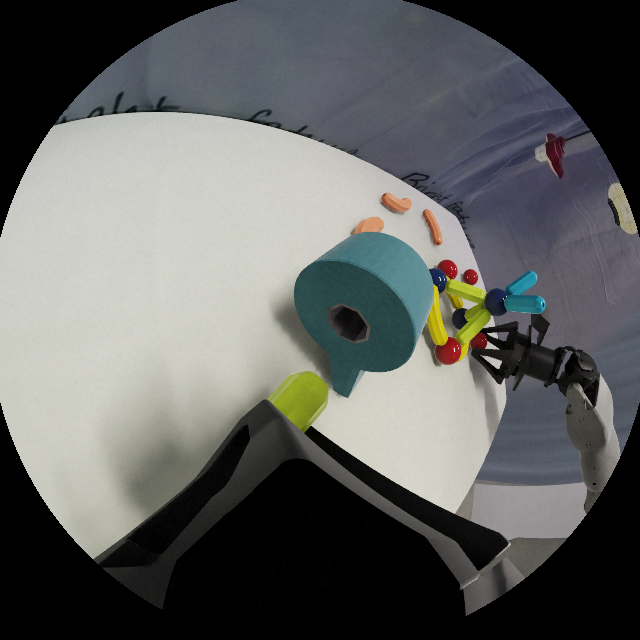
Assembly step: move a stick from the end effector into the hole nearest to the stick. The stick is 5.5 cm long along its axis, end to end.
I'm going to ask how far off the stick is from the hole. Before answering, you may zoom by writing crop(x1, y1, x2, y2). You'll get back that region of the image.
crop(250, 270, 440, 460)
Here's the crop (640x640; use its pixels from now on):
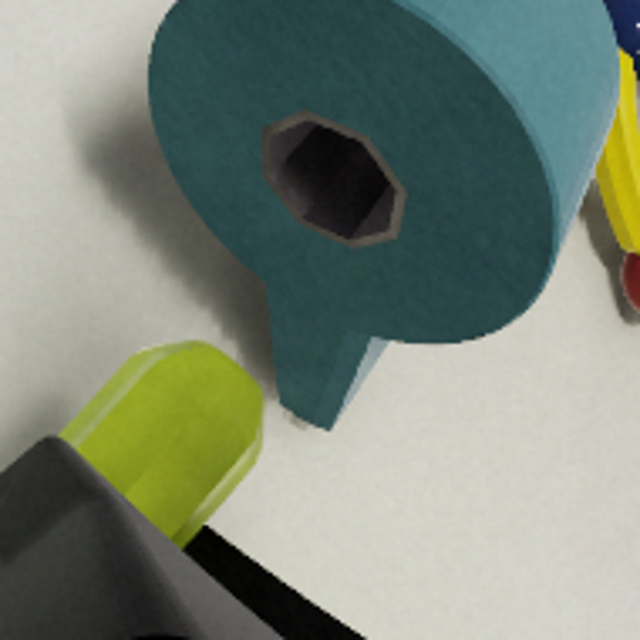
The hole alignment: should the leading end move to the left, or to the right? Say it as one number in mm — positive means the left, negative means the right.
5
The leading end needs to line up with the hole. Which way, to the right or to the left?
left
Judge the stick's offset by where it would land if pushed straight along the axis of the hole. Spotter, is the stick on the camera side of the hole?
No
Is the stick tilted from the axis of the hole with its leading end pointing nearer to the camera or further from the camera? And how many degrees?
14.7° nearer
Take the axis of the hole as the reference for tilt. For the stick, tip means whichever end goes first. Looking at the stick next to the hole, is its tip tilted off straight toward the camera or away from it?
Its tip is tilted off toward the camera.
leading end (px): x=230, y=367
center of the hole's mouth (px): x=329, y=183
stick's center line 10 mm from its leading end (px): x=175, y=430
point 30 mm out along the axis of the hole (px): x=203, y=336
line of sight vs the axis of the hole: 50.7°
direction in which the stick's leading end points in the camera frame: [0.64, -0.69, 0.35]
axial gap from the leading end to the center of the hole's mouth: 30 mm
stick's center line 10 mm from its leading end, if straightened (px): x=180, y=429
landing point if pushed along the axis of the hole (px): x=353, y=209
